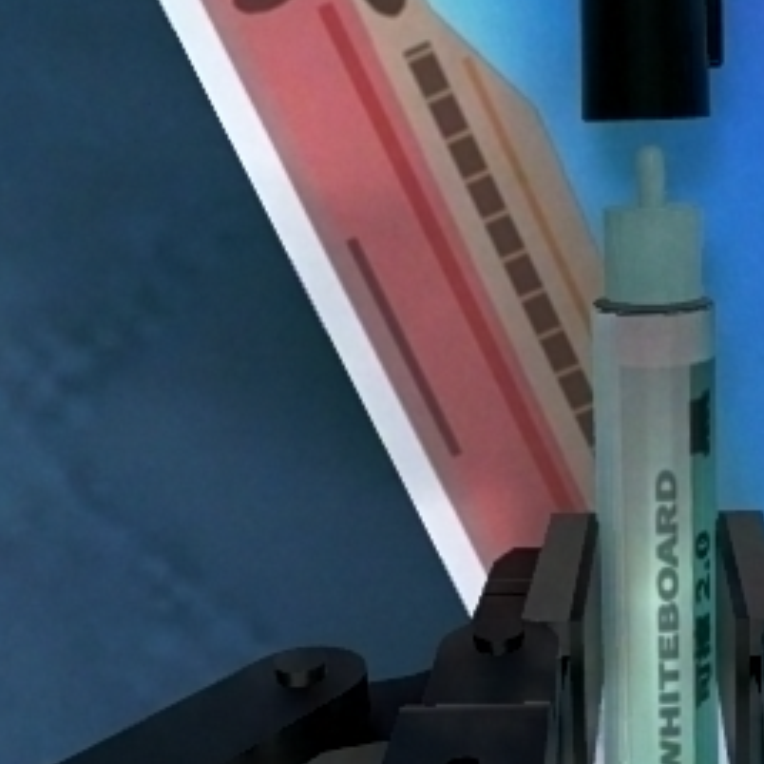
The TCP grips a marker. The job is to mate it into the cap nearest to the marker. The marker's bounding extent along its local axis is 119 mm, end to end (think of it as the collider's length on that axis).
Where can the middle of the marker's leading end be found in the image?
(650, 144)
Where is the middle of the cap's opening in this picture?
(646, 119)
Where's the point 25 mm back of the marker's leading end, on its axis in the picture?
(654, 340)
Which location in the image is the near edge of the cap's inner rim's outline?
(646, 120)
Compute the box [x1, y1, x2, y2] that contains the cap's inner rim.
[591, 117, 701, 121]
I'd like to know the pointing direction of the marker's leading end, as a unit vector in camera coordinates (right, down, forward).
[-0.02, -0.98, -0.18]
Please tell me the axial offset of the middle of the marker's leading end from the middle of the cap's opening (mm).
3.1 mm
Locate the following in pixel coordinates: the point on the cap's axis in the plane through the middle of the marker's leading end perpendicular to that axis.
(647, 144)
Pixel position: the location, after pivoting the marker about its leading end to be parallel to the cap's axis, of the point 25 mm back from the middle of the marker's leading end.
(656, 340)
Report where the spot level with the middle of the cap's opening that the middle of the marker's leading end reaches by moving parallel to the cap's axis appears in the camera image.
(649, 119)
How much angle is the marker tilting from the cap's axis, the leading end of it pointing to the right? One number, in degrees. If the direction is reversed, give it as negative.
1
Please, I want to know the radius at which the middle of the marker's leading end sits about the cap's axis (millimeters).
1.9 mm
